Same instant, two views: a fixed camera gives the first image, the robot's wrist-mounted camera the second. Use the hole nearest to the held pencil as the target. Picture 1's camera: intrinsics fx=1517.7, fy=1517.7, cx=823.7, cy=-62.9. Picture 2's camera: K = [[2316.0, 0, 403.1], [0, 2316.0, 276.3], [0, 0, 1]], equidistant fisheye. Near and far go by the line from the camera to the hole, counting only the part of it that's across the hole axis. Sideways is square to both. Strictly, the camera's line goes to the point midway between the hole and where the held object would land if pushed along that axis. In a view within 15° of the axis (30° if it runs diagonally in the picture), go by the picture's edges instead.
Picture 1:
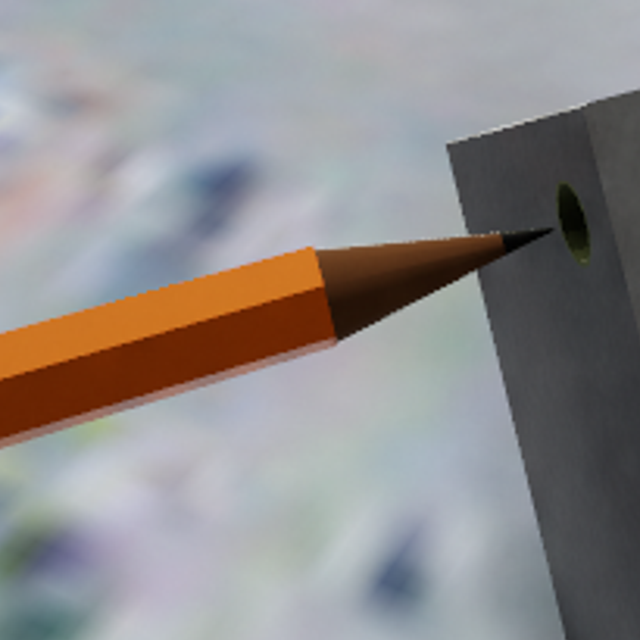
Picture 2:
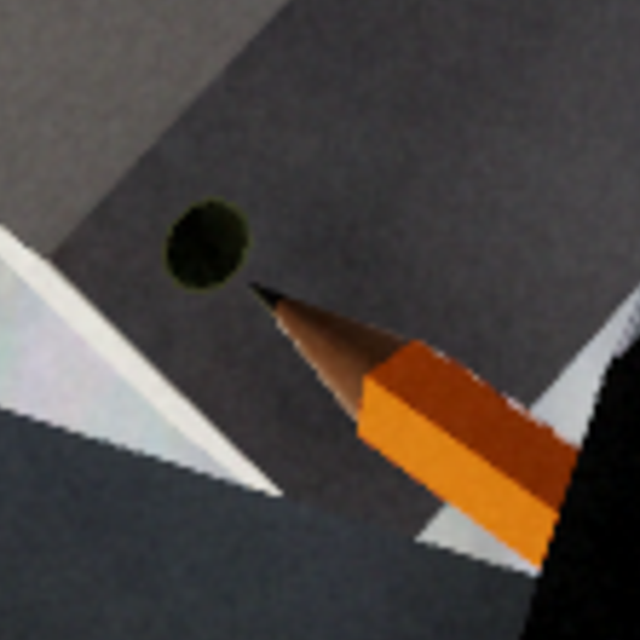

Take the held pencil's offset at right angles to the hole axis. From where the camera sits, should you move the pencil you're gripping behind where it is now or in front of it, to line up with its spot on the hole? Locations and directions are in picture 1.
In front
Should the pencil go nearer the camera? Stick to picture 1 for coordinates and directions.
Yes
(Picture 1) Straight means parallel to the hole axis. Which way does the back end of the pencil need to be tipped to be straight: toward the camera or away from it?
The back end needs to be tipped toward the camera.
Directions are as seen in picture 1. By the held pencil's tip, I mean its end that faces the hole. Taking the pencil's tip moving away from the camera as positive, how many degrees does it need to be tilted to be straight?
7°
